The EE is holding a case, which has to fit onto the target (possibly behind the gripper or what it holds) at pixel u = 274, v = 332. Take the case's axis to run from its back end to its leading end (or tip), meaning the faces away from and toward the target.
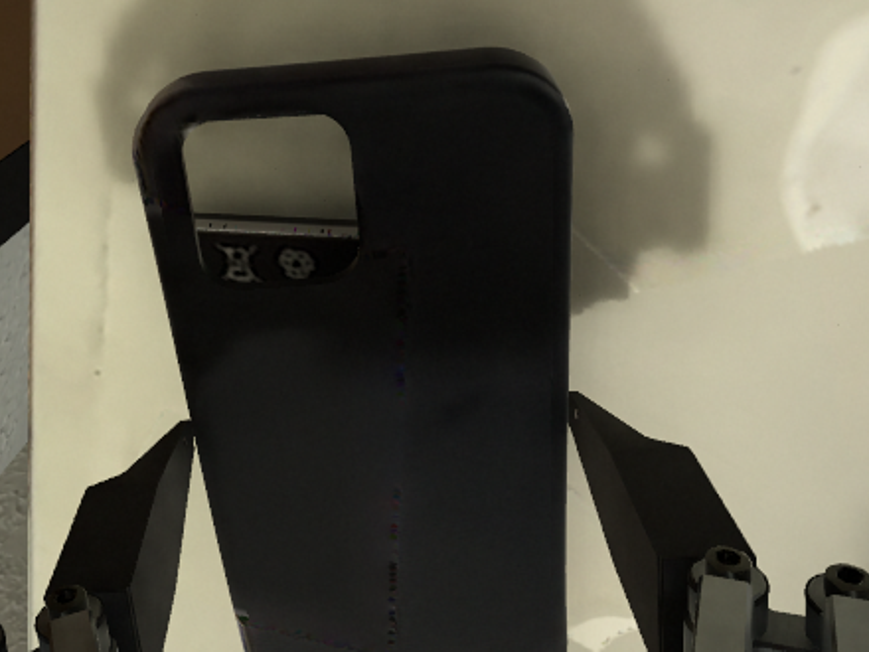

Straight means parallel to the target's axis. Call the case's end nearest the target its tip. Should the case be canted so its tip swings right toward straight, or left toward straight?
Right
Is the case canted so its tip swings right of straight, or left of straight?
Left
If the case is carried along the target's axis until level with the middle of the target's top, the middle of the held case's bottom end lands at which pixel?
[395, 360]
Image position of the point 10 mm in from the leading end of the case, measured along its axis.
[380, 442]
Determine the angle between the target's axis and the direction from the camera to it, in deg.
39°
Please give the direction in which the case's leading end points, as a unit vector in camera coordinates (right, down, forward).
[0.05, -0.48, 0.87]
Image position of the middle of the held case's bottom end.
[377, 407]
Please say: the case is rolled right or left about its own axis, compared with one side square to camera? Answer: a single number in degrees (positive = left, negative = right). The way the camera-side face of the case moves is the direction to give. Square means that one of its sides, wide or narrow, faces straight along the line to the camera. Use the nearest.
+2
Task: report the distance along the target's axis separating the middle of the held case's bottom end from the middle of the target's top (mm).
16.9 mm
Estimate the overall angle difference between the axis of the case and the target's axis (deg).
17°
